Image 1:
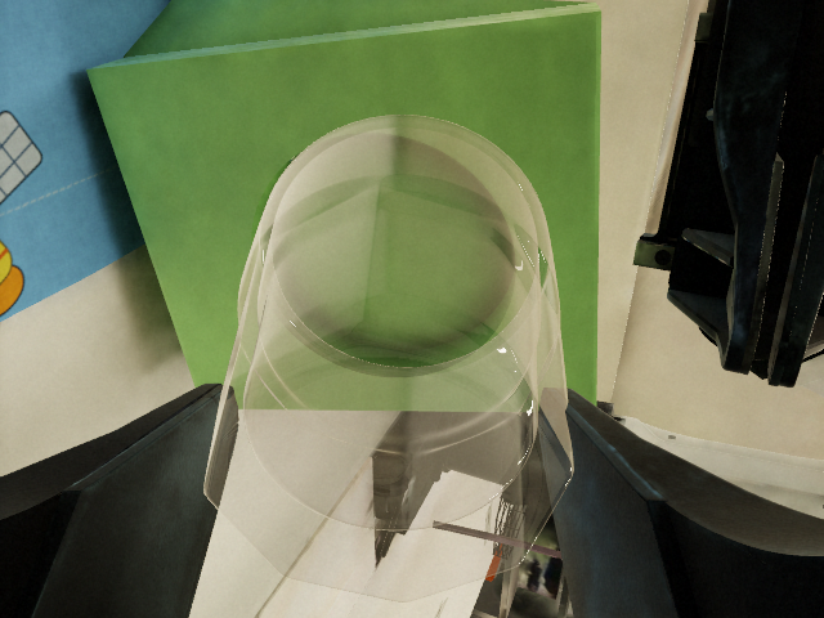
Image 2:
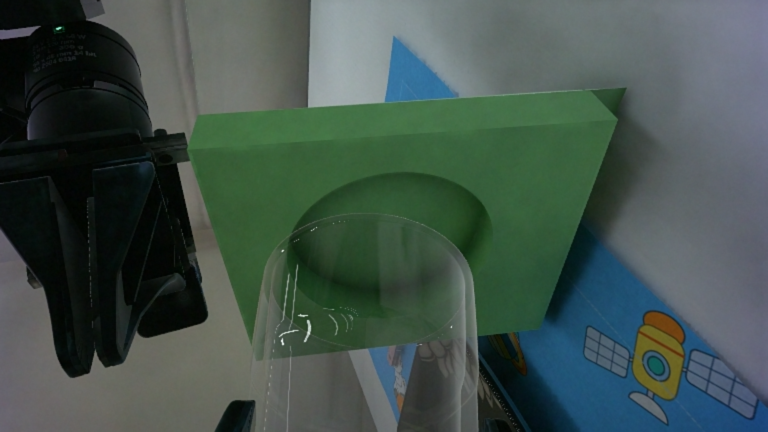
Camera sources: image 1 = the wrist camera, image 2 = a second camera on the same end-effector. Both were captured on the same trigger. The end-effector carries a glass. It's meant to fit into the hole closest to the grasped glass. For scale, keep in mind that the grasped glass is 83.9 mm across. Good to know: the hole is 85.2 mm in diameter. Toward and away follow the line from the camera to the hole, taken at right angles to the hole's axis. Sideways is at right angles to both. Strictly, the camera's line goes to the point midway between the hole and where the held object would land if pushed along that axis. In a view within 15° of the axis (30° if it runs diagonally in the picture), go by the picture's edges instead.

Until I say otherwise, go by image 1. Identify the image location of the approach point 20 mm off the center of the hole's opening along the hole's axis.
(365, 297)
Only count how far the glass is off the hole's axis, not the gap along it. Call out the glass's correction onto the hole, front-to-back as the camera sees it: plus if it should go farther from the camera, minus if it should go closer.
+12.3 mm
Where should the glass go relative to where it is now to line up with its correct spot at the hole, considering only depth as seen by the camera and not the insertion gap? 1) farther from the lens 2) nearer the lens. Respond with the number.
1
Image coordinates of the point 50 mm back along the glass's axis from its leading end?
(396, 353)
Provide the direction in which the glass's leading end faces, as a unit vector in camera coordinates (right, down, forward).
[0.03, -0.51, 0.86]
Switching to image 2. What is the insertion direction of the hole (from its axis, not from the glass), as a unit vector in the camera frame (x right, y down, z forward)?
[-0.13, -0.66, 0.74]
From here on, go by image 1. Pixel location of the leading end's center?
(404, 257)
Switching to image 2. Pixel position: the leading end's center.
(368, 290)
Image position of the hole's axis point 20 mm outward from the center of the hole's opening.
(399, 293)
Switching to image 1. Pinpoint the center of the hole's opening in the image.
(379, 267)
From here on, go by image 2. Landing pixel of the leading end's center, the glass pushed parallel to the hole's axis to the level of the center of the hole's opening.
(365, 270)
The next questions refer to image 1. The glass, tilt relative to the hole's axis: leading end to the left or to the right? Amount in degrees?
left, 7.9°
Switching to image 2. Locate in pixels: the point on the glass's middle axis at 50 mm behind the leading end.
(362, 408)
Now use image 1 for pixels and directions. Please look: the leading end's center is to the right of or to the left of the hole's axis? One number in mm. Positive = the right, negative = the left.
5.5
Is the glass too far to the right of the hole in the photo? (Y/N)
Y
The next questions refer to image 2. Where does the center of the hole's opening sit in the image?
(391, 255)
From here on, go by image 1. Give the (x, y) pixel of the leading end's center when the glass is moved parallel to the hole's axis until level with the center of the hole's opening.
(410, 242)
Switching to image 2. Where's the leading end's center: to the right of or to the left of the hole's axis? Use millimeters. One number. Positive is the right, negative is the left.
-11.7
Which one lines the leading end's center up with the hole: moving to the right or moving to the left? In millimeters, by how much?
right, 11.7 mm
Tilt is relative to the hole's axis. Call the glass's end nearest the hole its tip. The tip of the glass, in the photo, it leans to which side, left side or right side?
right
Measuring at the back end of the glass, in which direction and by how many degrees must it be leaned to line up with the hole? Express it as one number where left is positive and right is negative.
-8.0°
